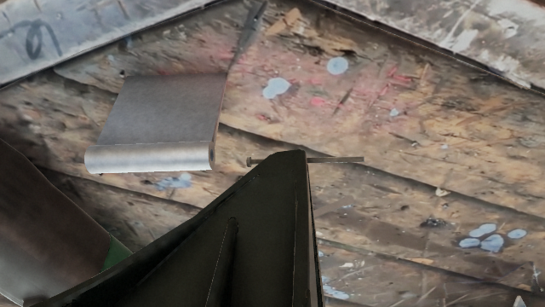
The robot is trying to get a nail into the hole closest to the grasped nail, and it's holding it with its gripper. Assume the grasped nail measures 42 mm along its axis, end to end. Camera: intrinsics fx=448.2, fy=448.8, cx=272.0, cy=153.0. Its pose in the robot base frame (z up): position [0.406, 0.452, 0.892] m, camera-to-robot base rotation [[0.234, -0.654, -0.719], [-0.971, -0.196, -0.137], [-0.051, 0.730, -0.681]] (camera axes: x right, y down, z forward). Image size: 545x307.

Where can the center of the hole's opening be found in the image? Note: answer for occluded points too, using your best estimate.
[211, 155]

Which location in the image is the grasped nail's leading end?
[247, 162]

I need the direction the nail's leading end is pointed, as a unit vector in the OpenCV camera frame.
[-0.97, 0.03, 0.23]

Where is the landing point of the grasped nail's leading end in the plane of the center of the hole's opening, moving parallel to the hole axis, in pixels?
[210, 163]

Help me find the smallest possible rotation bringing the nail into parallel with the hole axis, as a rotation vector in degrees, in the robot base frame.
[5, 2, -5]

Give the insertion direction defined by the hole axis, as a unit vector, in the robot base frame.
[-0.34, 0.94, 0.00]

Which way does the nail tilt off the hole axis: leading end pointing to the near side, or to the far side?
far side

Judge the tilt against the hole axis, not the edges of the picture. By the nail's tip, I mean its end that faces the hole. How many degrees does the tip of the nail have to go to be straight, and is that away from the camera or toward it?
6.8°, toward the camera

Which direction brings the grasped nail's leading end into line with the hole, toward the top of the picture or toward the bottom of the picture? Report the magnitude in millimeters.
up, 3.0 mm

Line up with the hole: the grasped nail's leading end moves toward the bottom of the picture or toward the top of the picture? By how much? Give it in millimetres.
up, 3.0 mm

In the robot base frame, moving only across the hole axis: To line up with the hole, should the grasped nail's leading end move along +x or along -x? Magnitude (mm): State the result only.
-x, 0.1 mm

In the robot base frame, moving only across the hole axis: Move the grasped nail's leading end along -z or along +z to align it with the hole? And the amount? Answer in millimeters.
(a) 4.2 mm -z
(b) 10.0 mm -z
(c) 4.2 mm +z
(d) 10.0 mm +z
a

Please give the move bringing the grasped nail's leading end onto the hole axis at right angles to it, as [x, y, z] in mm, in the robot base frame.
[-0.1, 0.0, -4.2]
